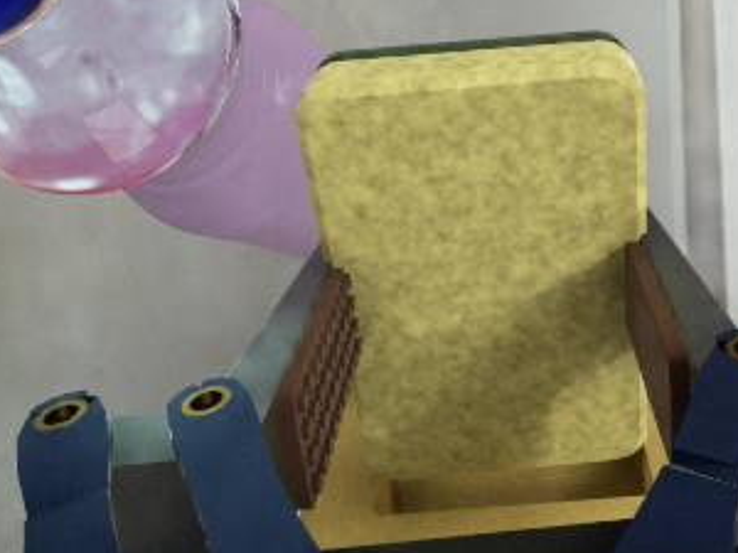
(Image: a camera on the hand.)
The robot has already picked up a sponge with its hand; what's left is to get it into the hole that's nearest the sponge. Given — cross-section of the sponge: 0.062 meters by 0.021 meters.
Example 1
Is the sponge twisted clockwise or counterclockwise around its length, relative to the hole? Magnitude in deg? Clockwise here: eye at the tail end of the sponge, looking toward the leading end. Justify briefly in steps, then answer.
Across its leading end, its midline runs from (388, 450) to (628, 427)
Matched to the hole, that would run from (388, 448) to (629, 429)
So it's rolled about 1° counterclockwise
Final answer: 1° counterclockwise
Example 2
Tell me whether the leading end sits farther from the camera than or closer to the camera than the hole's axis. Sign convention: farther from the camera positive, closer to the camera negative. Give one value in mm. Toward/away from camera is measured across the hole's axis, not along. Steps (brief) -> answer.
Leading end at (509, 438), hole at (514, 471)
Gap along the axis ≈ 7.3 mm
Pushed straight in, it lands at (511, 465)
Its miss has a component of 6.1 px farther from the camera
Scale that way ≈ 2.83 px/mm
Offset = 6.1 / 2.83 = 2.2 mm
Final answer: 2.2
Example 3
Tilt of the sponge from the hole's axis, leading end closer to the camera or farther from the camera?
farther
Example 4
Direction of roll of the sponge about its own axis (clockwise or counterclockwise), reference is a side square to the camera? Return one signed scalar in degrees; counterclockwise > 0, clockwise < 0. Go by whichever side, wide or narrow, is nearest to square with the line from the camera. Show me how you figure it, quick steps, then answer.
Across its leading end, its midline runs from (388, 450) to (628, 427)
Square to the camera, that would run from (387, 455) to (627, 422)
So it's rolled about 3° clockwise
Final answer: -3
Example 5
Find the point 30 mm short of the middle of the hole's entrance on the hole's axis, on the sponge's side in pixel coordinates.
(504, 355)
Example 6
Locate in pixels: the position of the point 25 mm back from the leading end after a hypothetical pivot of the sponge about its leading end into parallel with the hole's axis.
(500, 341)
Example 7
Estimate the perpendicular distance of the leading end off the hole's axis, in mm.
2.2
